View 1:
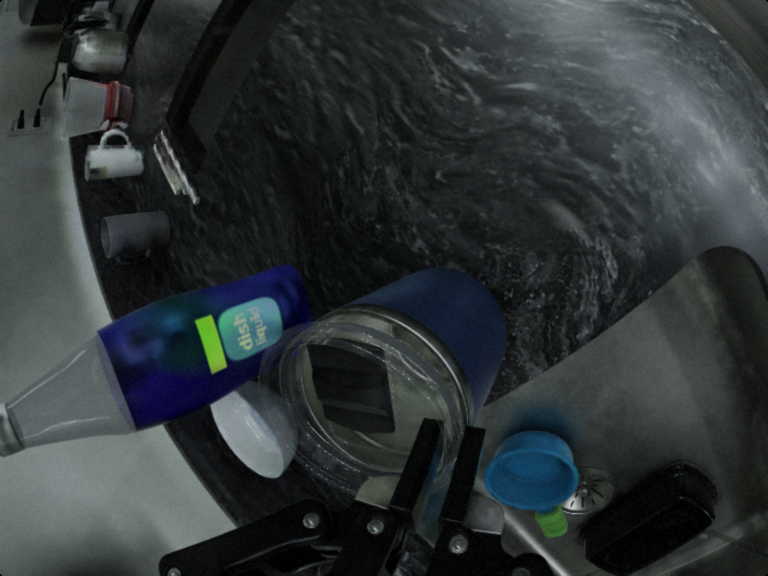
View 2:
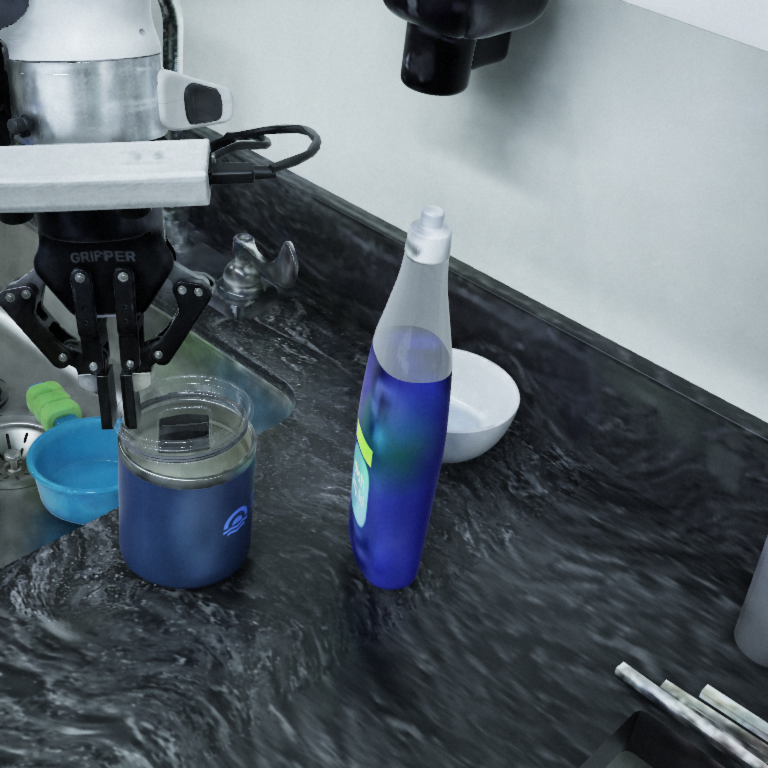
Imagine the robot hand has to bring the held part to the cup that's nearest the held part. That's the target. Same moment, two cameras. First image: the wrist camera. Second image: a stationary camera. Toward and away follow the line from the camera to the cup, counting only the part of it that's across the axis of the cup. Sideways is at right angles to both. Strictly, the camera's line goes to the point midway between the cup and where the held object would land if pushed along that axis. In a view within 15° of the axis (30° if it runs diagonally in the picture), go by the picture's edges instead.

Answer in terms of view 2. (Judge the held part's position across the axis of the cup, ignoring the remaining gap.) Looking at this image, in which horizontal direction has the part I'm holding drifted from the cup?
To the left.
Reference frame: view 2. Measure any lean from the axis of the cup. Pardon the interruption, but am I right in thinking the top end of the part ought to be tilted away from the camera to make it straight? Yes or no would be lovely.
No
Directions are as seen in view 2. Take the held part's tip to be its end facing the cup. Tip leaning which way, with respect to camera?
Toward the camera.
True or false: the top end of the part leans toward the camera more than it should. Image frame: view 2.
False
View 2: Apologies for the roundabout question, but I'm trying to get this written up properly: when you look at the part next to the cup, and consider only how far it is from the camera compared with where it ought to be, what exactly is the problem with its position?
It's too close to the camera
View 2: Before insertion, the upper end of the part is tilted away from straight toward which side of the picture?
Left
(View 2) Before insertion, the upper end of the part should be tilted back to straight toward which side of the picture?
Right
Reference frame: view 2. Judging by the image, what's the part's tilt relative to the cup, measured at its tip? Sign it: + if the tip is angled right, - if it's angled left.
6°
